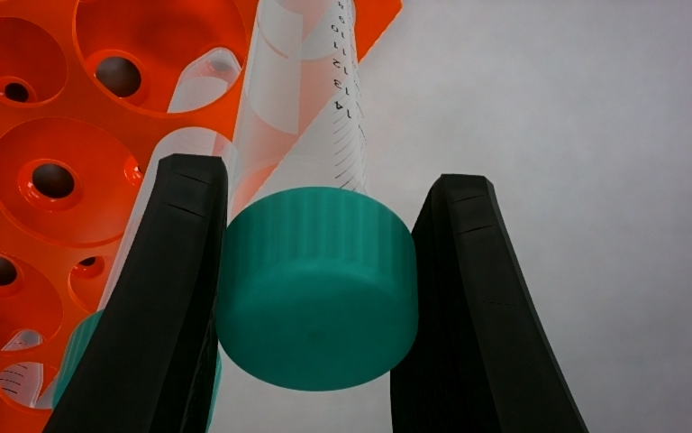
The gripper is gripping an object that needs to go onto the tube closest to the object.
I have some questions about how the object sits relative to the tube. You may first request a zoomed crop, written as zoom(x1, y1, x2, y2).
zoom(120, 0, 510, 390)
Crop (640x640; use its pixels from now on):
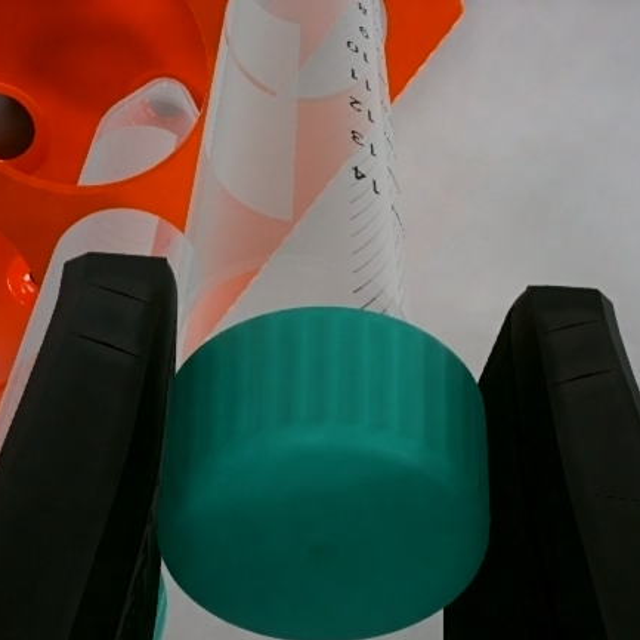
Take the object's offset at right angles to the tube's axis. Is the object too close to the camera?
No.
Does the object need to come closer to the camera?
Yes.
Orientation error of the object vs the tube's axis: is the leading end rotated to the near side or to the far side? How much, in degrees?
Near side, 8 degrees
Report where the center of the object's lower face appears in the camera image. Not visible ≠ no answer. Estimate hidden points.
(324, 425)
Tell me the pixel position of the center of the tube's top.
(290, 363)
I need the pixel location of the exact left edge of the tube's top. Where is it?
(162, 362)
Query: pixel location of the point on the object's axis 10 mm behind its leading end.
(323, 544)
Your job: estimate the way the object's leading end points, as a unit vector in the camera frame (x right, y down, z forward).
[-0.02, -0.68, 0.73]
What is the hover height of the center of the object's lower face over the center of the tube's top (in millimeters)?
2.9 mm
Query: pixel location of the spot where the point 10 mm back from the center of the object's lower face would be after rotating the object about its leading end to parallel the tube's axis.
(325, 526)
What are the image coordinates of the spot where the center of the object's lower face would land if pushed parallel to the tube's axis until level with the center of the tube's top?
(324, 399)
